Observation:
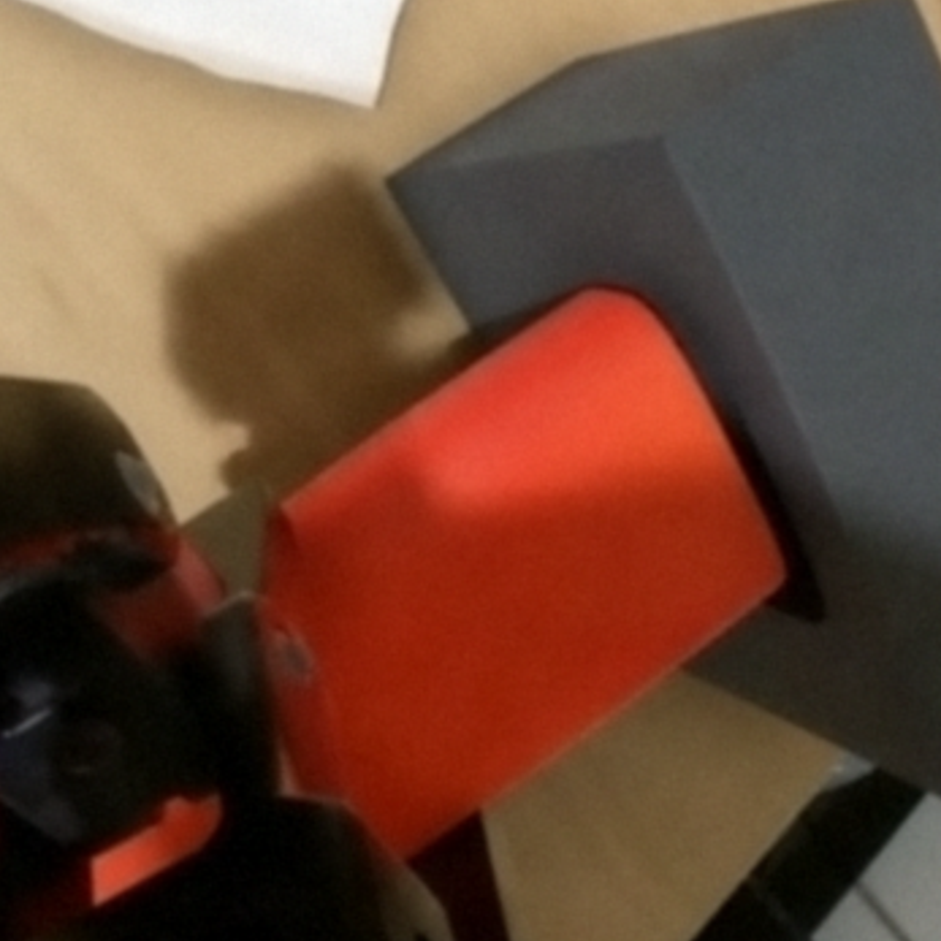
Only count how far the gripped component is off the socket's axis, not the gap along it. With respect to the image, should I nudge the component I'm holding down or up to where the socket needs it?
down
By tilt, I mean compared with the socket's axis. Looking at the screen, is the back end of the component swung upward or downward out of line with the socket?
upward
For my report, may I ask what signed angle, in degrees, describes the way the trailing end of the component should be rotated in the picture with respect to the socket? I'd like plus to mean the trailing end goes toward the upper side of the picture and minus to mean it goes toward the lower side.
-1.5°
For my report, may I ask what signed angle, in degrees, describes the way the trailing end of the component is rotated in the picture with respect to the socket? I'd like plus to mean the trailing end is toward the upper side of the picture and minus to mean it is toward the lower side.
+1.5°
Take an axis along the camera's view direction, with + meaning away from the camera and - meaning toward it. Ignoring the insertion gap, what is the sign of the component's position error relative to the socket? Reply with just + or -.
-
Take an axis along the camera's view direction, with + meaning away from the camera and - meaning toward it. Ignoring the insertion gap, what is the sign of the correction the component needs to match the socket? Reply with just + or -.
+
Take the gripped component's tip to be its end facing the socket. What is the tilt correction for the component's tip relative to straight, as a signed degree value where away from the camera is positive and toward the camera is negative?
+3.5°
